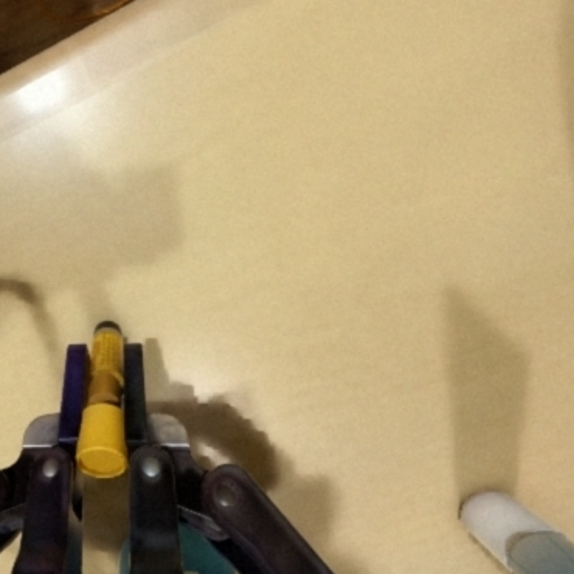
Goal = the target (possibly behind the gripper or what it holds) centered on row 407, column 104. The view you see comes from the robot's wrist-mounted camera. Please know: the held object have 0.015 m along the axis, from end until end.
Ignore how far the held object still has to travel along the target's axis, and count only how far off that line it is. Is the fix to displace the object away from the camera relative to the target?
No
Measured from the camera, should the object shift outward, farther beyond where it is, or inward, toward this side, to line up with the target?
Inward
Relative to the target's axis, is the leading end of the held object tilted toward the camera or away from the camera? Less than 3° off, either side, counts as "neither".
toward
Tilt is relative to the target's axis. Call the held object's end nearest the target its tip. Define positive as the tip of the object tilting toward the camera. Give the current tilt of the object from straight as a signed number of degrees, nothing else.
18
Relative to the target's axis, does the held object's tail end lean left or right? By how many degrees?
0°
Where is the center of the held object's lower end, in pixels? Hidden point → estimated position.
(103, 418)
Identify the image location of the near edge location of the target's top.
(104, 392)
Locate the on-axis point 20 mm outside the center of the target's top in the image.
(101, 449)
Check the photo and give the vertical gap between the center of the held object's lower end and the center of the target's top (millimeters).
3.5
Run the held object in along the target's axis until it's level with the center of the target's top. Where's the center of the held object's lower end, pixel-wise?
(104, 411)
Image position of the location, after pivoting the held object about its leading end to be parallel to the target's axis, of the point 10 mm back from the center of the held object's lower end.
(102, 439)
